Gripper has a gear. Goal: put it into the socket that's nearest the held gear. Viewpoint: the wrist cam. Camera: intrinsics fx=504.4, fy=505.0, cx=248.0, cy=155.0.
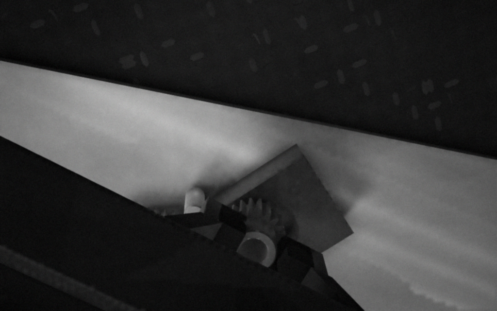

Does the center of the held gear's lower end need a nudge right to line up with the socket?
Yes
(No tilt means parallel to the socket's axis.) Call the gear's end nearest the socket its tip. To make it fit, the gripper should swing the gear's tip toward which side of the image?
Left
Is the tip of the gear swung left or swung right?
It's swung right.
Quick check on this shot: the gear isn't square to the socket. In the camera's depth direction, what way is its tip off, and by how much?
Away from the camera, 2°
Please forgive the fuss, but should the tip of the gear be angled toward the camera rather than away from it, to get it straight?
Yes
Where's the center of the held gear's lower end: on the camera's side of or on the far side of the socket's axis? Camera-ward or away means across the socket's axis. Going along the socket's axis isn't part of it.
Camera's side
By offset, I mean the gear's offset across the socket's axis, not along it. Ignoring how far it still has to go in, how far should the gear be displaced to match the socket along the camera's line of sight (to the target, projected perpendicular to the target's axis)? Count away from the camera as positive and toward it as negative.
+5 mm
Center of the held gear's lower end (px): (253, 226)
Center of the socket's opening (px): (267, 232)
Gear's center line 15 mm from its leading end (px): (253, 244)
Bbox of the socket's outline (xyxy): [235, 202, 298, 261]
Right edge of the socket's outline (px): (298, 224)
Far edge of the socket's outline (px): (274, 260)
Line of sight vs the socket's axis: 26°
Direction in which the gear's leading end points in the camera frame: [0.01, -0.28, 0.96]
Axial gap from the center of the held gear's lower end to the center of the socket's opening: 3 mm
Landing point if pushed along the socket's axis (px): (252, 223)
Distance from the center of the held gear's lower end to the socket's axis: 7 mm
